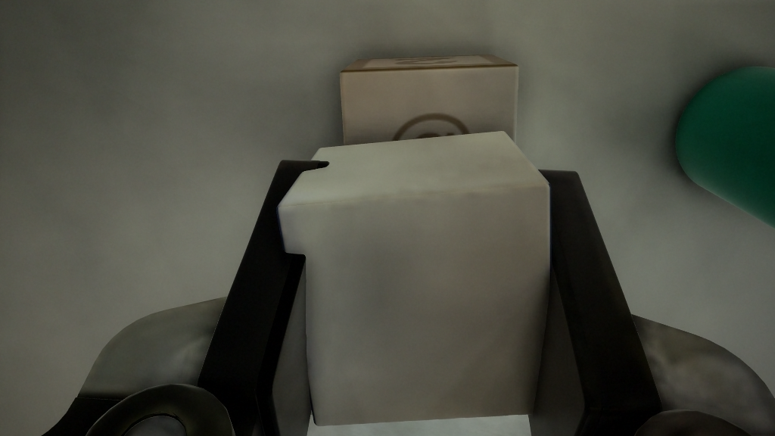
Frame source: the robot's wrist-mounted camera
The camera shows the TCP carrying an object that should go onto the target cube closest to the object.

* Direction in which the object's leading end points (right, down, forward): [0.04, -0.33, 0.94]
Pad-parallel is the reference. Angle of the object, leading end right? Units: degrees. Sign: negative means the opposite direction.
-0.5
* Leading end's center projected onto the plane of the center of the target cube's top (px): [417, 210]
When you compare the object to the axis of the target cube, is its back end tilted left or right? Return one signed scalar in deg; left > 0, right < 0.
-0.1
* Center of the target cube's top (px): [429, 155]
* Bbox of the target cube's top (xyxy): [337, 63, 520, 237]
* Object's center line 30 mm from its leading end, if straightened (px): [421, 317]
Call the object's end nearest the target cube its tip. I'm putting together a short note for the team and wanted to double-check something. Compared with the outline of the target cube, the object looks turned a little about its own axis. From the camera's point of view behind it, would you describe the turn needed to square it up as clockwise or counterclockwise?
Clockwise
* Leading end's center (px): [418, 226]
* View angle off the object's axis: 20.5°
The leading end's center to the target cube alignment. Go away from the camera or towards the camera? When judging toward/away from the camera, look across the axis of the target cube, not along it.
Towards
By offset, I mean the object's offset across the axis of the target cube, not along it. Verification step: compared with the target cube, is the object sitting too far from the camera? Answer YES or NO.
YES
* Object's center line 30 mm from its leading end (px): [421, 317]
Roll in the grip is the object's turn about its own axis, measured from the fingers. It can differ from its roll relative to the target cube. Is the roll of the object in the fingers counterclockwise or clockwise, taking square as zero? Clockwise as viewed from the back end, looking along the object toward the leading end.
Counterclockwise
